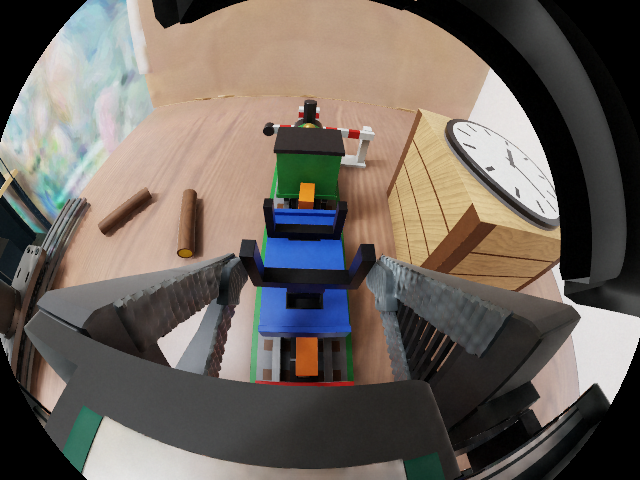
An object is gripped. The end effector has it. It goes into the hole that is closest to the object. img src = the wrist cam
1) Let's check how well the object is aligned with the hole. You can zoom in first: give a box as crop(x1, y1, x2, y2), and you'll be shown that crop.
crop(220, 210, 330, 320)
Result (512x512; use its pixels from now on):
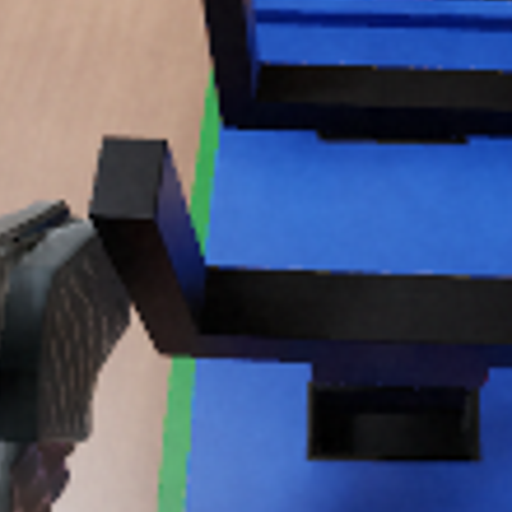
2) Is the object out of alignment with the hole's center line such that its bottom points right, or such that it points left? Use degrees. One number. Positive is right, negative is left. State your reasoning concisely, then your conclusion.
Bottom at [398, 361]
30 mm back along its center line: [406, 253]
If it were straight, that would be at [410, 239]
The difference has a component of 2.8 px left
At about 10.64 px/mm, that's 2.8 / 10.64 = 0.3 mm
Its top leans asin(0.3 / 30) = 1° that way, so its bottom points right
So: +1
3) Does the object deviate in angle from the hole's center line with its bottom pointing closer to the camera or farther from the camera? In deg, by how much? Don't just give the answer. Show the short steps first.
If it were straight, the object would be seen about 23° from end-on
It's seen about 20° from end-on
Its top leans 23 - 20 = 3° closer to the camera, so its bottom points farther from the camera
So: 3° farther
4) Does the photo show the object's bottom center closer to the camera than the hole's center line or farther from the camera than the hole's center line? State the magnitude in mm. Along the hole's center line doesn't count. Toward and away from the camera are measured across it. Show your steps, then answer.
Bottom at [398, 361], hole at [393, 421]
Gap along the axis ≈ 22.2 mm
Pushed straight in, it lands at [393, 422]
Its miss has a component of 0.7 px closer to the camera
Scale that way ≈ 6.79 px/mm
Offset = 0.7 / 6.79 = 0.1 mm
So: 0.1 mm closer
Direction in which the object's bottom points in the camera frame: [-0.08, 0.52, 0.85]
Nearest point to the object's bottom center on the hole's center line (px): [399, 360]
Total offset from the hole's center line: 0.1 mm
